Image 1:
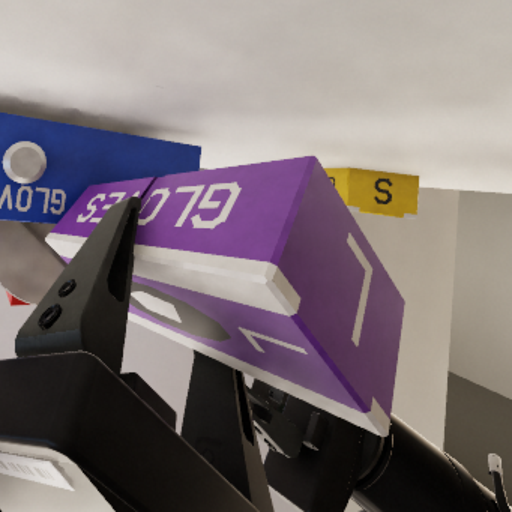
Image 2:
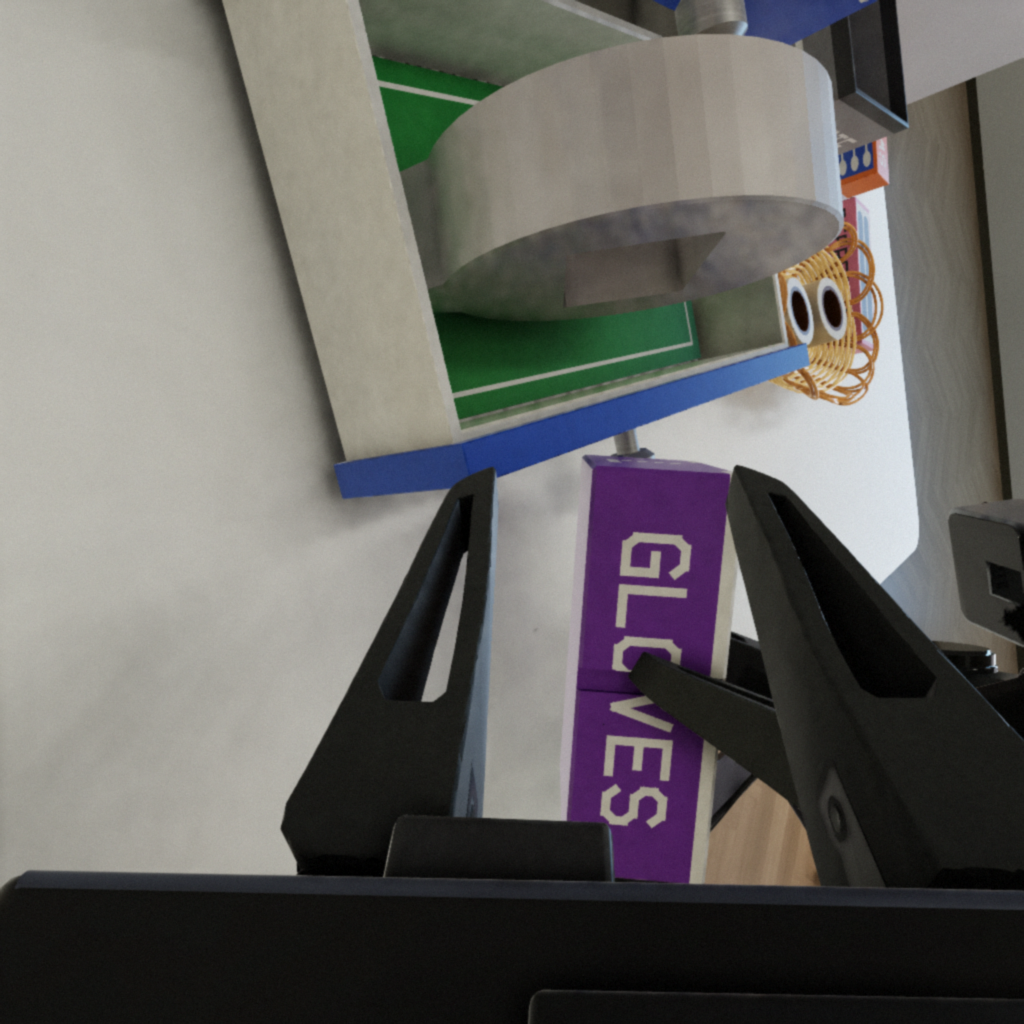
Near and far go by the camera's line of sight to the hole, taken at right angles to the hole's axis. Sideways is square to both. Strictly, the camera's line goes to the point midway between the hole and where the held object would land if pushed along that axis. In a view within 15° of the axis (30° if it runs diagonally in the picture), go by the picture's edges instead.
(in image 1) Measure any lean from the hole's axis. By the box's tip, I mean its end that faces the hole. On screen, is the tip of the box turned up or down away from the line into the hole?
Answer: down
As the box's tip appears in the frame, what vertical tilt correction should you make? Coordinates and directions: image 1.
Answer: Tip tilted up
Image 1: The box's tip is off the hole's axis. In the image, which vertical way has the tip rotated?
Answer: Down
